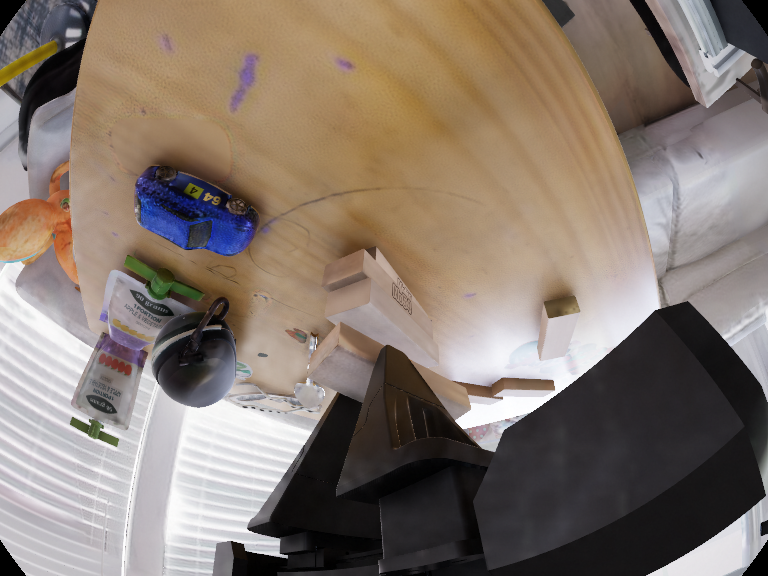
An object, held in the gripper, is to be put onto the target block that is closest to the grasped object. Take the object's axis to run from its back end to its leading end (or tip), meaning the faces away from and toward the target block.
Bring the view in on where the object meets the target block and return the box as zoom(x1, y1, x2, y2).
zoom(290, 260, 500, 470)
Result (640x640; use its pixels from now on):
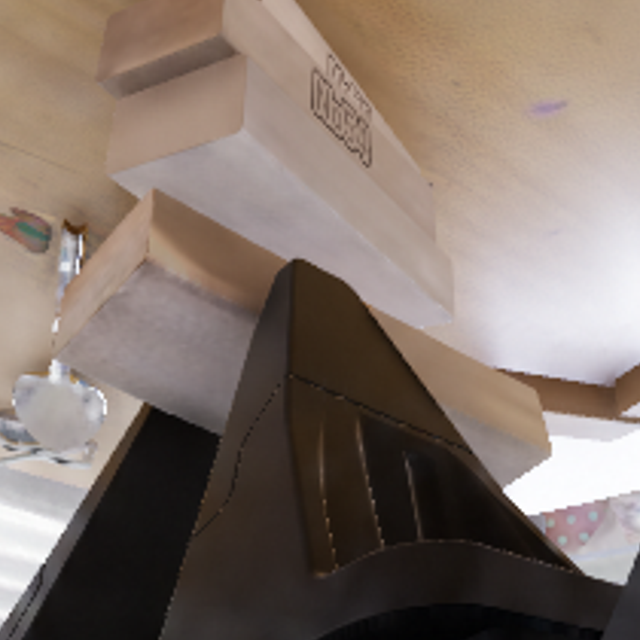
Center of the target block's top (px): (302, 260)
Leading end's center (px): (317, 346)
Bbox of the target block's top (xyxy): [99, 128, 458, 346]
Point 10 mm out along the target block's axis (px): (301, 313)
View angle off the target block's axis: 63°
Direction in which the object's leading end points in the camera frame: [-0.04, -0.54, 0.84]
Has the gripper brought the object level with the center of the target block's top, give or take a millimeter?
No
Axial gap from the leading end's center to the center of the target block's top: 19.3 mm
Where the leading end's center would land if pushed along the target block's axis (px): (319, 237)
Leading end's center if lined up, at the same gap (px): (299, 365)
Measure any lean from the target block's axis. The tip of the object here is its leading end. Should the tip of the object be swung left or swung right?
It should be swung right.
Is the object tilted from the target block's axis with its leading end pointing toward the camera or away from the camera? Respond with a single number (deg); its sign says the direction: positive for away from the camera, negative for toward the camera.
20
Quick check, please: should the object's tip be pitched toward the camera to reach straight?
Yes
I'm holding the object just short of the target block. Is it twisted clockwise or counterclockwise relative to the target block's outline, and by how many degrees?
Counterclockwise, 20 degrees.
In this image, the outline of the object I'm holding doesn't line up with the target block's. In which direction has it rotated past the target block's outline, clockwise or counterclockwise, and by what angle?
Counterclockwise, 20°.
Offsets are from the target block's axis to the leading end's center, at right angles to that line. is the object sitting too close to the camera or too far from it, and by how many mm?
too close to the camera, 8.6 mm
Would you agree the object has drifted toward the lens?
Yes
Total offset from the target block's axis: 9.0 mm
